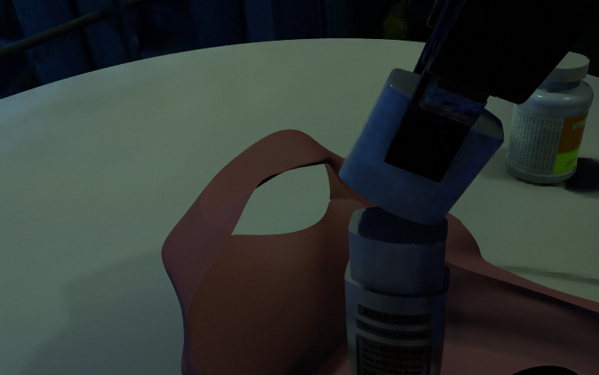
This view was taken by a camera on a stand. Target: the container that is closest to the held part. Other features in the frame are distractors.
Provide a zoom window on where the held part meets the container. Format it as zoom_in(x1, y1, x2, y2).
zoom_in(310, 90, 510, 290)
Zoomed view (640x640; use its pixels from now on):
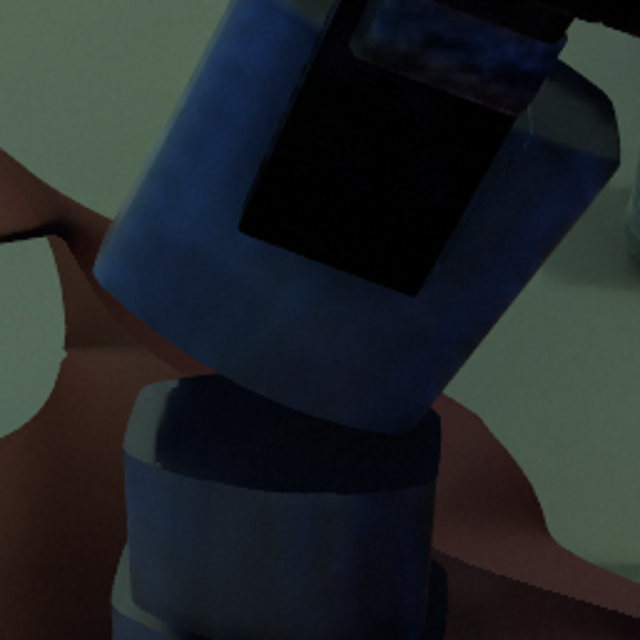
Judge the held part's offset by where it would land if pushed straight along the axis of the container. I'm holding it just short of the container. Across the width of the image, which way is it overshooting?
To the left.
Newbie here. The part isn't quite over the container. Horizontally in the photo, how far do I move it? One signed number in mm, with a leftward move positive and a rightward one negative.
-3.1 mm
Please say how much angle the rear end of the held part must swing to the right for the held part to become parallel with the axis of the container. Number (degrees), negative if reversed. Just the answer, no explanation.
-27
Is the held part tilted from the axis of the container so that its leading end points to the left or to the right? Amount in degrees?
left, 27 degrees
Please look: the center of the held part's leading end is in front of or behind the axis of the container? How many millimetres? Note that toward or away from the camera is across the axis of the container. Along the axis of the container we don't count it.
behind, 5.3 mm
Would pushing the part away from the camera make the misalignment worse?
Yes
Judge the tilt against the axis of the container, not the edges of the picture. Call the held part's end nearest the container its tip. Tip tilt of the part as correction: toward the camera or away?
As correction, the tip should be tilted 2° toward the camera.
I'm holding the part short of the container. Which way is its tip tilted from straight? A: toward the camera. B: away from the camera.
B
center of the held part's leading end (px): (258, 322)
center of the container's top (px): (281, 429)
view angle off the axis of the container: 53 degrees
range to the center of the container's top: 21.4 cm
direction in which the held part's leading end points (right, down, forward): [-0.36, 0.72, 0.59]
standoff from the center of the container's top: 13.2 mm
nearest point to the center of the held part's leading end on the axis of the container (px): (283, 345)
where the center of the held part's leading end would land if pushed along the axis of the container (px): (257, 405)
